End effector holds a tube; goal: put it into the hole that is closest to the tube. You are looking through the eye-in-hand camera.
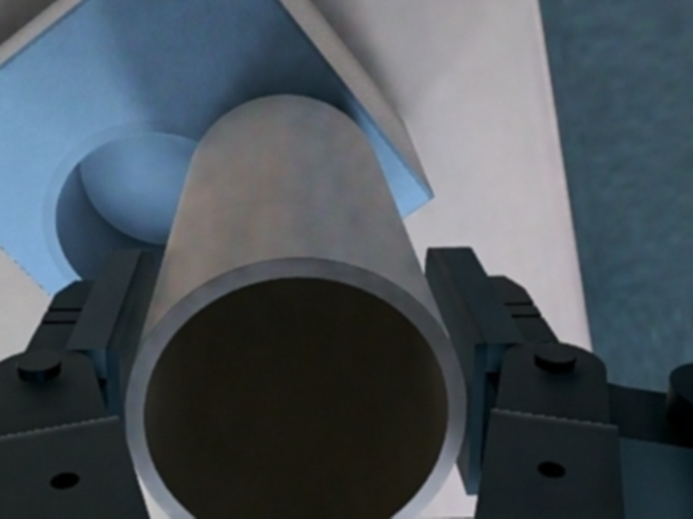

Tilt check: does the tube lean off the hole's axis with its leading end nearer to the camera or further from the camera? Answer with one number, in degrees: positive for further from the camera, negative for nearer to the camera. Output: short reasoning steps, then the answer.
Leading end at [285, 190]
50 mm back along its center line: [289, 275]
If it were straight, that would be at [292, 305]
The difference has a component of 28.7 px nearer to the camera
At about 4.88 px/mm, that's 28.7 / 4.88 = 5.9 mm
Its rear end leans asin(5.9 / 50) = 7° that way, so its leading end points further from the camera
Answer: +7
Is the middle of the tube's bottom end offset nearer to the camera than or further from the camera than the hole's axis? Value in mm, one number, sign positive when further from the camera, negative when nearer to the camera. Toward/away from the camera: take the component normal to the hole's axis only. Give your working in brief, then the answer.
Leading end at [285, 190], hole at [155, 224]
Gap along the axis ≈ 5.0 mm
Pushed straight in, it lands at [284, 181]
Its miss has a component of 52.6 px nearer to the camera
Scale that way ≈ 3.86 px/mm
Offset = 52.6 / 3.86 = 13.6 mm
Answer: -13.6
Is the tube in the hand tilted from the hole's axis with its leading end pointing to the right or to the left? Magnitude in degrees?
right, 1°
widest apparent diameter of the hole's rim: 200 px
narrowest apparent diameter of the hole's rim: 176 px
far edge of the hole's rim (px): [151, 309]
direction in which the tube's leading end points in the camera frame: [-0.05, -0.25, 0.97]
